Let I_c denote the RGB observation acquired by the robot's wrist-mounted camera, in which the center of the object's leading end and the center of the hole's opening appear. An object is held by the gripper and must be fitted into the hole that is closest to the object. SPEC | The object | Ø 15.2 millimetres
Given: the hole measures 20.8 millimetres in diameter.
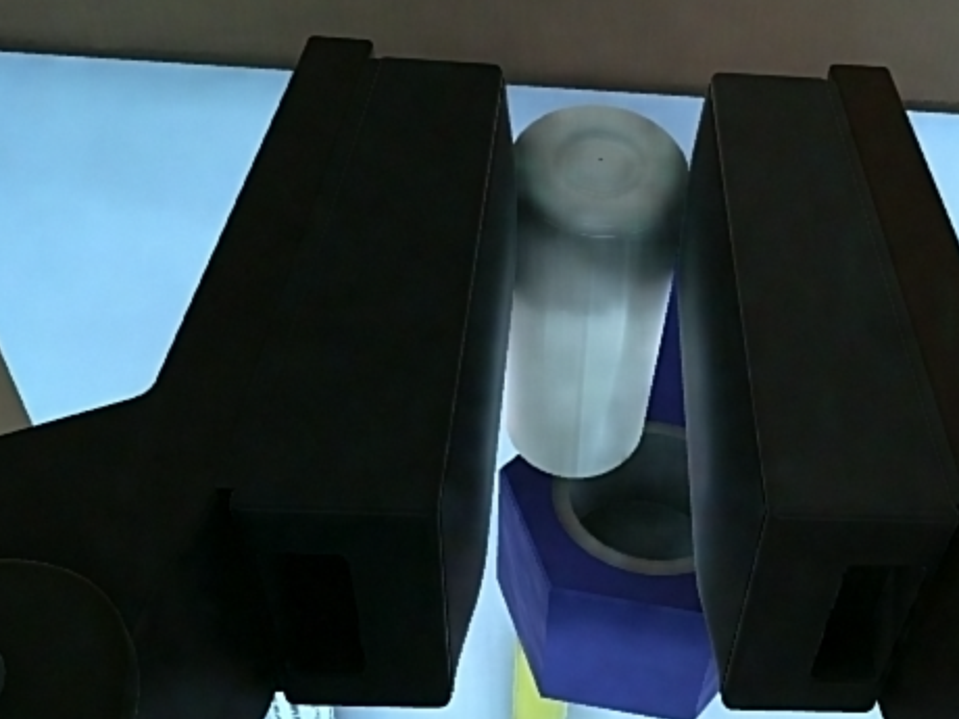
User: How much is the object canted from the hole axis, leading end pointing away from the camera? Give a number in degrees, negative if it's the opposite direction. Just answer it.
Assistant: 13

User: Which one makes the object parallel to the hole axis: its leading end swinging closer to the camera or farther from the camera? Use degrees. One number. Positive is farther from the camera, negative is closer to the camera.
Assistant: -13

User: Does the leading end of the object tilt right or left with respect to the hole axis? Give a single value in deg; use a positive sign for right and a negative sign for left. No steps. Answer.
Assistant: -1

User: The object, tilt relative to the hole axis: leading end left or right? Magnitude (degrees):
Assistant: 1 degree left

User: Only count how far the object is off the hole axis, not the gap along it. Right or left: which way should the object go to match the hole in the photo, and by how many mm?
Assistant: Right, 10 mm

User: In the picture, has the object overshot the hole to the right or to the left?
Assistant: It has overshot to the left.
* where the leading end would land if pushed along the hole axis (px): (566, 507)
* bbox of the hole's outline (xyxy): [568, 432, 736, 560]
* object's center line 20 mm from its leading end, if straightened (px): (587, 273)

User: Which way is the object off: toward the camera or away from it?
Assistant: Toward the camera, 4 mm.

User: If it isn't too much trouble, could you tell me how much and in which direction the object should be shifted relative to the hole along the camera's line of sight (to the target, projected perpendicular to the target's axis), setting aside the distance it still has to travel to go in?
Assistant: 4 mm away from the camera
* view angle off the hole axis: 42 degrees
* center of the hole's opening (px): (653, 492)
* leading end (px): (574, 419)
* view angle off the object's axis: 32 degrees
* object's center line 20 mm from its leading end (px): (585, 306)
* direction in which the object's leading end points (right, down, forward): [-0.10, 0.57, 0.82]
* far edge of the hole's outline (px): (658, 433)
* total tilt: 13 degrees
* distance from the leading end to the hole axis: 11 mm
